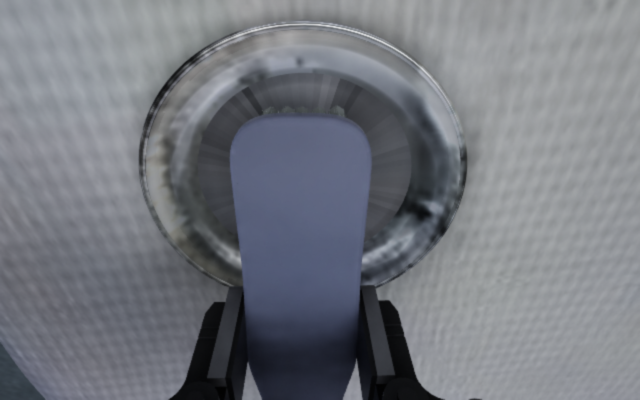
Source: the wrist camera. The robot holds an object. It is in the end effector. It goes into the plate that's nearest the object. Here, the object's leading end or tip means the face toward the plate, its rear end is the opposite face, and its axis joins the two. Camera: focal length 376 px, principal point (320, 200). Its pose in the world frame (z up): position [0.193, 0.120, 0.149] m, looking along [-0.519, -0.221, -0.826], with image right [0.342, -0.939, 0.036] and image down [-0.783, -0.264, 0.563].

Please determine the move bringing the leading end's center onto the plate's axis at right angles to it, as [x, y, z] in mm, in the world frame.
[0.3, -0.7, 0.0]
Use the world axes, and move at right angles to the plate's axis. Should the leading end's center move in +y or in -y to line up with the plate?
-y
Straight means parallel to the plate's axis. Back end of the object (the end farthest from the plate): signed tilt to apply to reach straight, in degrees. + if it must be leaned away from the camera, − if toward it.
7.9°
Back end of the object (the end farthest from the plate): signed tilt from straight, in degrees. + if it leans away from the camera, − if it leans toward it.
-7.9°
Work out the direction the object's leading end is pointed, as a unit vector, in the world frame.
[-0.13, -0.05, -0.99]
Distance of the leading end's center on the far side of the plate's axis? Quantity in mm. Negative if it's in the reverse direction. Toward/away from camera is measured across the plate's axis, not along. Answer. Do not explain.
0
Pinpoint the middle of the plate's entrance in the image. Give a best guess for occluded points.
(305, 195)
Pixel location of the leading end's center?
(303, 222)
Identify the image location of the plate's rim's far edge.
(305, 299)
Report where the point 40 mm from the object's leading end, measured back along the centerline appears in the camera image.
(302, 291)
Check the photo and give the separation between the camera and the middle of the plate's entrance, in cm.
16.0 cm
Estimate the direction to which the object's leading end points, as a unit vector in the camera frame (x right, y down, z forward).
[-0.03, -0.44, 0.90]
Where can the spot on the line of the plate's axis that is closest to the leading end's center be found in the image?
(305, 222)
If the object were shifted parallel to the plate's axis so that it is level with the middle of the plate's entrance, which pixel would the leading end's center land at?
(303, 195)
